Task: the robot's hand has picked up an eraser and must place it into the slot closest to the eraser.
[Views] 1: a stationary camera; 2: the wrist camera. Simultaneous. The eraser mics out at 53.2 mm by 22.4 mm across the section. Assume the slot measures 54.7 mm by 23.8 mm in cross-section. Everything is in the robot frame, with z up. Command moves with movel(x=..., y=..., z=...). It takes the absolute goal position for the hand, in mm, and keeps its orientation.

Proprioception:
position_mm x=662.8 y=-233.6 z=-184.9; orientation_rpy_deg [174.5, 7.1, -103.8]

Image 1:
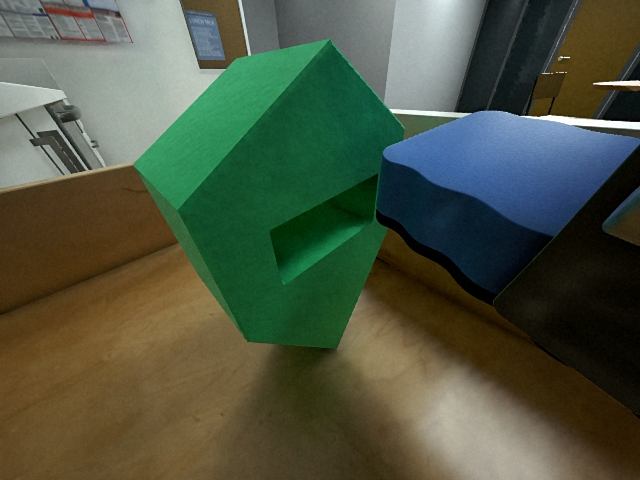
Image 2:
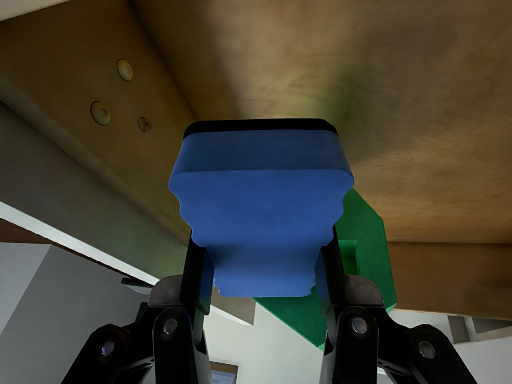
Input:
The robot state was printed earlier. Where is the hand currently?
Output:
x=662.8 y=-233.6 z=-184.9
